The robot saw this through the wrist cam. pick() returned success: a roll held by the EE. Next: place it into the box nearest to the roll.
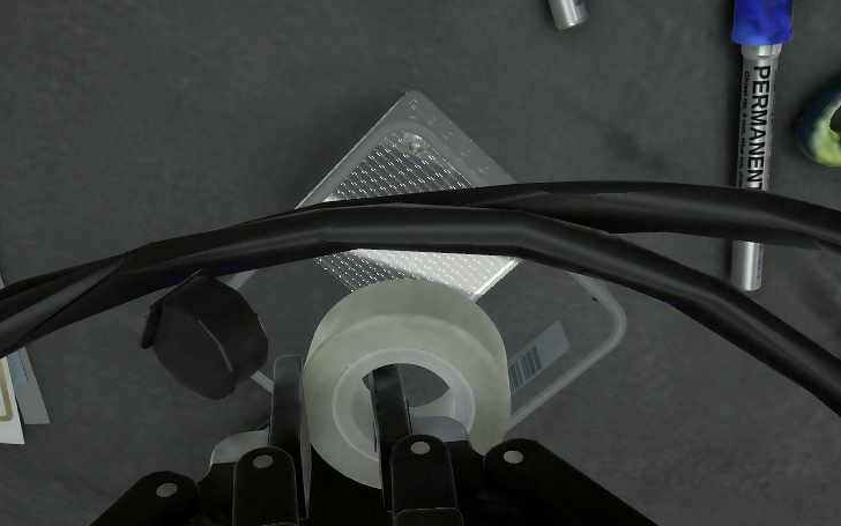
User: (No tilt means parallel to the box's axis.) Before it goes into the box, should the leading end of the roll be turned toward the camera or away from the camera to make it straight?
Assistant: toward

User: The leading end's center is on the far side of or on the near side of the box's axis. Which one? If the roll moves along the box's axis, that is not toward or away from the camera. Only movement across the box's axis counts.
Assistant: near side

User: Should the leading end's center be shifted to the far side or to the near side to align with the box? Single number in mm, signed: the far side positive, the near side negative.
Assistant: +9.5

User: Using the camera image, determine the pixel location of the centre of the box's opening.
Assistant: (409, 327)

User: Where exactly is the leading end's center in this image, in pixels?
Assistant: (402, 367)

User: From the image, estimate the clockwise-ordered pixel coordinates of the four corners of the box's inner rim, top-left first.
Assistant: (401, 119), (627, 326), (416, 493), (198, 328)

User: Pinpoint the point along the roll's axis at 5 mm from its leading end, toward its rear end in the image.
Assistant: (401, 377)

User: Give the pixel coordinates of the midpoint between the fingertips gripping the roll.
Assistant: (338, 386)

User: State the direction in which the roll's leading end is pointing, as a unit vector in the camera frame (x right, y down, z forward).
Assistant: [0.05, -0.42, 0.91]

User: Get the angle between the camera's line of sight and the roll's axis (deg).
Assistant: 32

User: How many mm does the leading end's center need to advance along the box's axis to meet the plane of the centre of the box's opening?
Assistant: 36.2 mm

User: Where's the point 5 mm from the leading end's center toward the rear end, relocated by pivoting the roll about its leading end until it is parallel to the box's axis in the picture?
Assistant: (401, 378)

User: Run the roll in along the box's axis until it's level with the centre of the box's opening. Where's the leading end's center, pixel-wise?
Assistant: (408, 300)

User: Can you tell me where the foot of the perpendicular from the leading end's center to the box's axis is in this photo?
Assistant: (403, 396)
